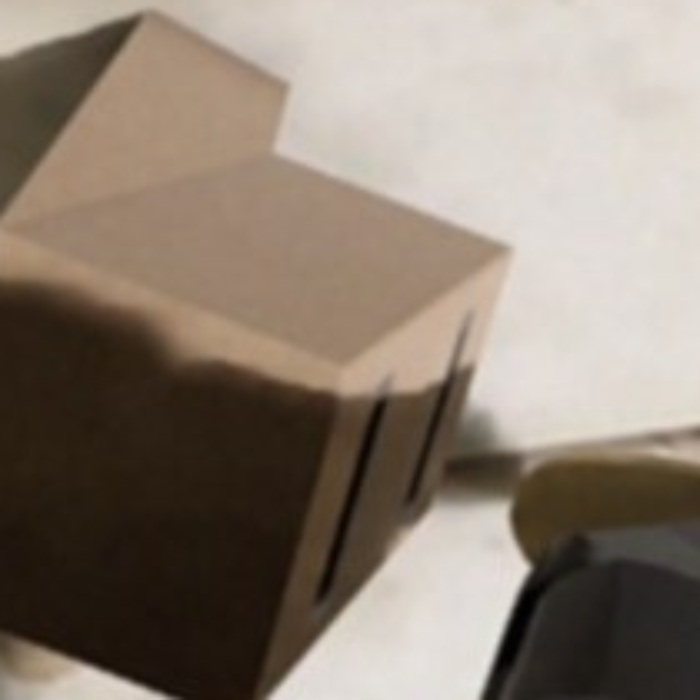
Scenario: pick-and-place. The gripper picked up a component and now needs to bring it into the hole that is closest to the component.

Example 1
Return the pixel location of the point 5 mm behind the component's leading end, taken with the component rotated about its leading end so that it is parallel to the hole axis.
(552, 507)
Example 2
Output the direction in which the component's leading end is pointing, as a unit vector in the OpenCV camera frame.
[-0.91, -0.41, 0.05]
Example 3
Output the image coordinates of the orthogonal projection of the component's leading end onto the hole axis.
(485, 557)
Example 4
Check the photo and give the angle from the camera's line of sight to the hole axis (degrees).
78°
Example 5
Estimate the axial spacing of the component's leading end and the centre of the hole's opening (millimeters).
18 mm
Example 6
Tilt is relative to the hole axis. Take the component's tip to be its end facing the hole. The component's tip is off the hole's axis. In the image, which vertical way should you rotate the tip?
Down
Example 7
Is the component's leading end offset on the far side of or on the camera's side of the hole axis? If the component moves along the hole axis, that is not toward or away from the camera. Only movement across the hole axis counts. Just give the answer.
Far side
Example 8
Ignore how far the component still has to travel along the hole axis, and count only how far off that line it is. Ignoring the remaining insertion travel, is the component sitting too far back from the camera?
Yes.
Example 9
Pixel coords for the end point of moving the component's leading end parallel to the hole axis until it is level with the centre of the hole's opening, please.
(385, 441)
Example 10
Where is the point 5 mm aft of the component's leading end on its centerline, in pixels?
(551, 509)
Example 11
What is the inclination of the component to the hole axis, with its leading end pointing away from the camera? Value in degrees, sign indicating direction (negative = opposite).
3
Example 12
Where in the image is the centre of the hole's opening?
(349, 503)
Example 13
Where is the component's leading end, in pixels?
(516, 493)
